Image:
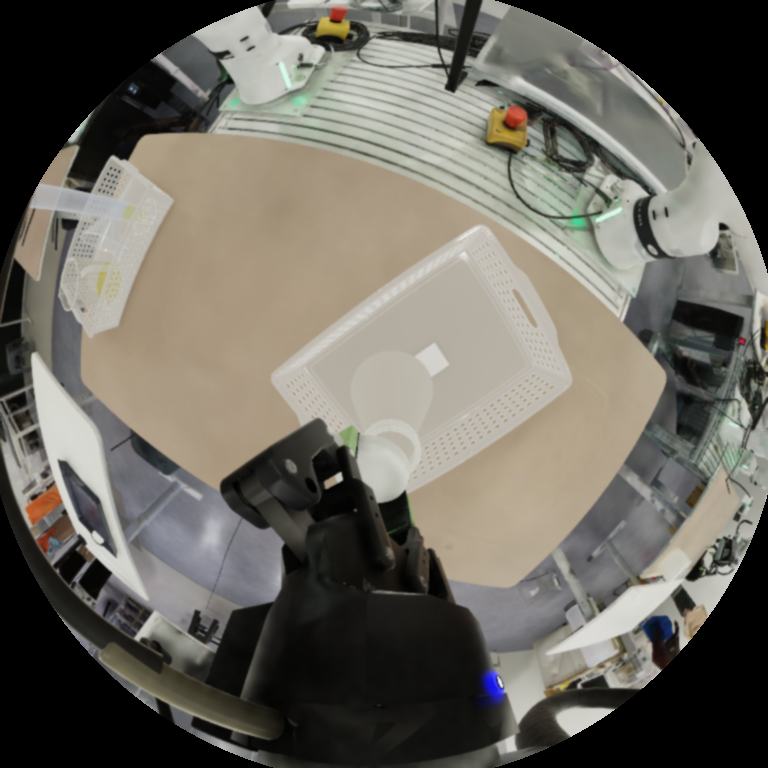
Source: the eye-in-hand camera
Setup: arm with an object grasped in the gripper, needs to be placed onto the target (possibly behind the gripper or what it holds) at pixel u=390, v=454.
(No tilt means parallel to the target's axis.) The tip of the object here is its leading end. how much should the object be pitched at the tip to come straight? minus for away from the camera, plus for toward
-8°
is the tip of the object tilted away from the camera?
no
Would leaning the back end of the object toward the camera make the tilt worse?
No
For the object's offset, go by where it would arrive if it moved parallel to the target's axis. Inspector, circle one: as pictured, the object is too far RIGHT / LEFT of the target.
Left
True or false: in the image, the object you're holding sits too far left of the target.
True
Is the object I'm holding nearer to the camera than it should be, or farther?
It's farther than it should be.
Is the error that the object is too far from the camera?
Yes
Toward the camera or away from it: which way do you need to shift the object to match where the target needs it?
Toward
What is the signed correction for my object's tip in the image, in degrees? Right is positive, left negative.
-9°
